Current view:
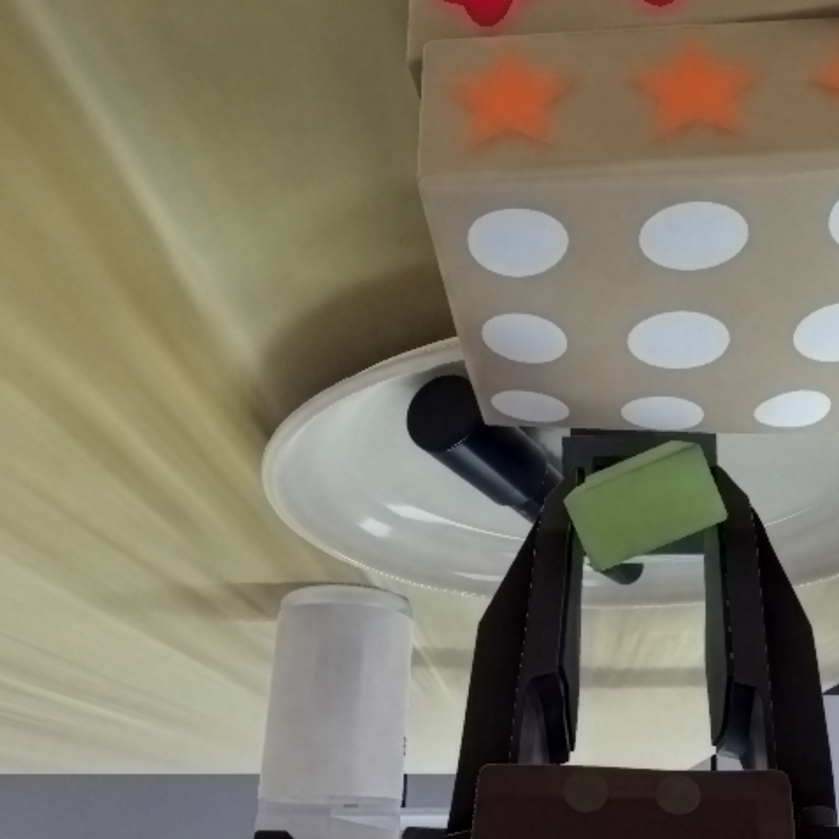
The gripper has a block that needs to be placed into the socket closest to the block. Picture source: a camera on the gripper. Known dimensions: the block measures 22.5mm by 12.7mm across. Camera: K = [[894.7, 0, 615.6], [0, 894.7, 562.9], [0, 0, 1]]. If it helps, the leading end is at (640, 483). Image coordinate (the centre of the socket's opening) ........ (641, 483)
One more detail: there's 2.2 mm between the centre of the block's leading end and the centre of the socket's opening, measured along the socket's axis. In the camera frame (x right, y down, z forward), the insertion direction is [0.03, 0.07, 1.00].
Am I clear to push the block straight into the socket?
Not yet. Tilt the block's tail end 11.9° up in the image, pivoting on its leading end. Roll it 21.5° clockwise, as seen from its tail end. Then slide it straight in.

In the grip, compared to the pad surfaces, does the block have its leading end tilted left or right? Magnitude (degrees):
left, 1.7°

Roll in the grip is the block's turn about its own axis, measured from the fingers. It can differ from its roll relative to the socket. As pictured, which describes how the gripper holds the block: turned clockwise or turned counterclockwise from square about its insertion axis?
It's held turned counterclockwise from square.

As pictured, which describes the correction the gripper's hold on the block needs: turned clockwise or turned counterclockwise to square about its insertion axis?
It needs to be turned clockwise.
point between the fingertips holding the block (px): (644, 476)
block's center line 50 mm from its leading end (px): (643, 498)
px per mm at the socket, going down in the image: 4.2
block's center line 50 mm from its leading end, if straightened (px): (640, 439)
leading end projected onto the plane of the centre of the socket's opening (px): (640, 484)
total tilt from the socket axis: 11.9°
